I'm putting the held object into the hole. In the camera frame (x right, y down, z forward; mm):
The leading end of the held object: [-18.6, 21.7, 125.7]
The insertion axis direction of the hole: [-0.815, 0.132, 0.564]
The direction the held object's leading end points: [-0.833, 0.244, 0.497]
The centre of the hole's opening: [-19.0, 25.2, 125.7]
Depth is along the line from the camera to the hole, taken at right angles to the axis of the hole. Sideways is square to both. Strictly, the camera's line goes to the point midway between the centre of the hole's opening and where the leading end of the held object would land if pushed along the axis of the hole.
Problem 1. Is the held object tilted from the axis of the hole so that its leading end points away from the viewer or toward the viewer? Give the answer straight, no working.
Toward

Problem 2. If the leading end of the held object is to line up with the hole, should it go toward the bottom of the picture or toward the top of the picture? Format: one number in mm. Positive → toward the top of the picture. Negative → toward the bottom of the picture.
-3.4

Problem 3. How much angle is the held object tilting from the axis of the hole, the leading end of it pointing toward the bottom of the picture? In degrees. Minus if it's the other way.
7
